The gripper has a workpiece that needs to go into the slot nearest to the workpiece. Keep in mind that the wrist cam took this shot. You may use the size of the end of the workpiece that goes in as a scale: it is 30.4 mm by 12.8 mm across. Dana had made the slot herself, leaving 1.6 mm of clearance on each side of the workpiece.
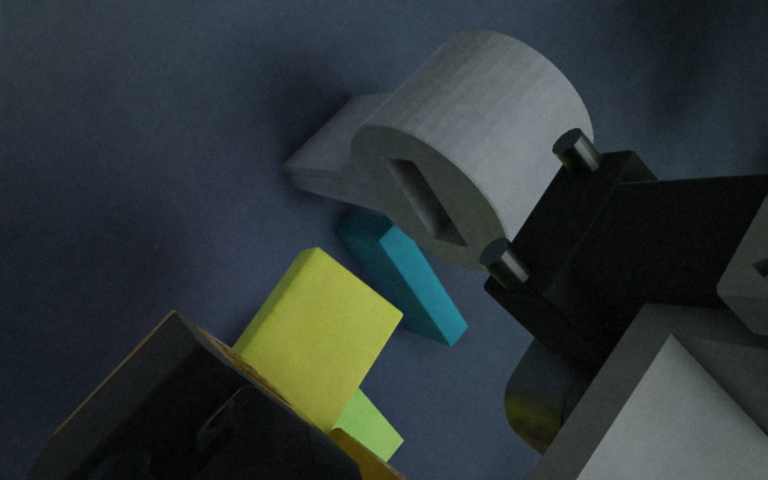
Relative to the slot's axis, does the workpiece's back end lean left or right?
right
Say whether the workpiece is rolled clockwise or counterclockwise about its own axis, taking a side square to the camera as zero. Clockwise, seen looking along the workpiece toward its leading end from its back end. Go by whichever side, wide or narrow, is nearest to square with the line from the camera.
clockwise
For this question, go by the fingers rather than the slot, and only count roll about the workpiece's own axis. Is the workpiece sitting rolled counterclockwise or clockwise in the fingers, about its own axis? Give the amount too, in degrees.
counterclockwise, 6.7°
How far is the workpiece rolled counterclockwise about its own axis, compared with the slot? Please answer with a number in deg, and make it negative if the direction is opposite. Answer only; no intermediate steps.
20.2
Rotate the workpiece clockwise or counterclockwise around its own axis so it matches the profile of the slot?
clockwise
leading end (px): x=353, y=280
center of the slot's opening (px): x=425, y=202
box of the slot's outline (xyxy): [381, 156, 466, 247]
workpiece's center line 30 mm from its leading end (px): x=289, y=375
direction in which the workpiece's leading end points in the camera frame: [0.52, -0.78, 0.34]
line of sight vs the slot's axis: 64.9°
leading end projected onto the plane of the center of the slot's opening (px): x=426, y=199
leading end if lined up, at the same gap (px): x=352, y=282
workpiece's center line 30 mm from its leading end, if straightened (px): x=276, y=365
